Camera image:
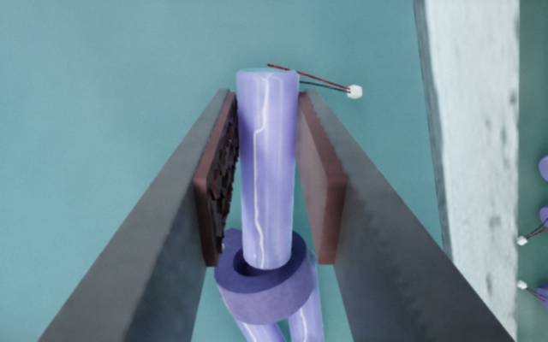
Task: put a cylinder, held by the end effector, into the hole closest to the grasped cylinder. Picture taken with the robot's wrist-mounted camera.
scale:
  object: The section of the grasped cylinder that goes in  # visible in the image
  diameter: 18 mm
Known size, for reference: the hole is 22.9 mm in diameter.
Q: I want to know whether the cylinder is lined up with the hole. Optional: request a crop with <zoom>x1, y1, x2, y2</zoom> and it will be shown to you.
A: <zoom>90, 92, 340, 342</zoom>
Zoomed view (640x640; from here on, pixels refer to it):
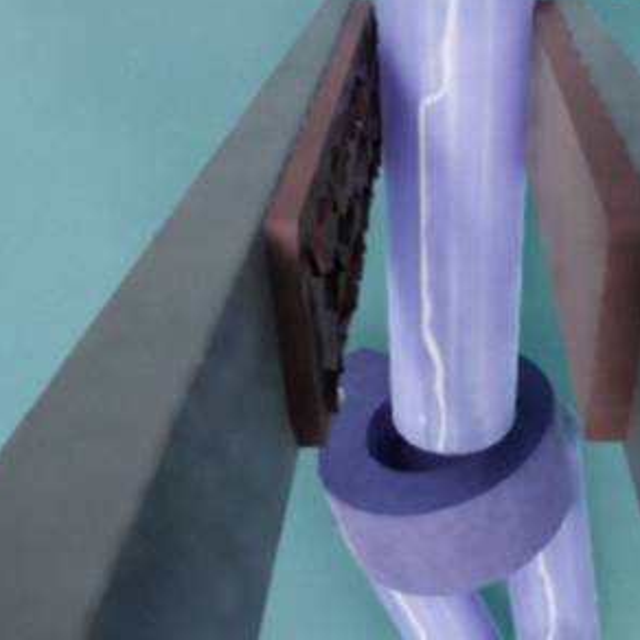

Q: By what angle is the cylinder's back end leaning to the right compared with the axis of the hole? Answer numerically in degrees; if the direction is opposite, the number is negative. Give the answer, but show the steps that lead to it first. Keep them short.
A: Leading end at (453, 416)
50 mm back along its center line: (455, 90)
If it were straight, that would be at (350, 101)
The difference has a component of 101.6 px to the right
At about 8.13 px/mm, that's 101.6 / 8.13 = 12.5 mm
Its back end leans asin(12.5 / 50) = 14° that way, so its leading end points to the left
So: 14

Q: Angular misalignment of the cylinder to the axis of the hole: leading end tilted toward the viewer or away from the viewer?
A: Away

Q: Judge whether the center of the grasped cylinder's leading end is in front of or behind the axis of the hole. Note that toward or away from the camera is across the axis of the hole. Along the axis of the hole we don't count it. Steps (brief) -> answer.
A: Leading end at (453, 416), hole at (434, 418)
Gap along the axis ≈ 4.9 mm
Pushed straight in, it lands at (461, 441)
Its miss has a component of 31.2 px toward the viewer
Scale that way ≈ 4.16 px/mm
Offset = 31.2 / 4.16 = 7.5 mm
So: In front

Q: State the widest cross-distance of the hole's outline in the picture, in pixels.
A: 145 px

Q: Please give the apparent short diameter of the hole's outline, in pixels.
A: 91 px

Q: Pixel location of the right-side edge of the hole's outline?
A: (501, 393)

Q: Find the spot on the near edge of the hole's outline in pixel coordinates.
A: (449, 466)

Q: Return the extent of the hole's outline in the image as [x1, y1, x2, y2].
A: [365, 372, 503, 472]

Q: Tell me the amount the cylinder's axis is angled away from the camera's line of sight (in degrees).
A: 50°

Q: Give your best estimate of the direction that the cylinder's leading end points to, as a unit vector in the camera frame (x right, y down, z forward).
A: [-0.02, 0.92, 0.40]

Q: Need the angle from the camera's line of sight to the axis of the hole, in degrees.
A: 52°
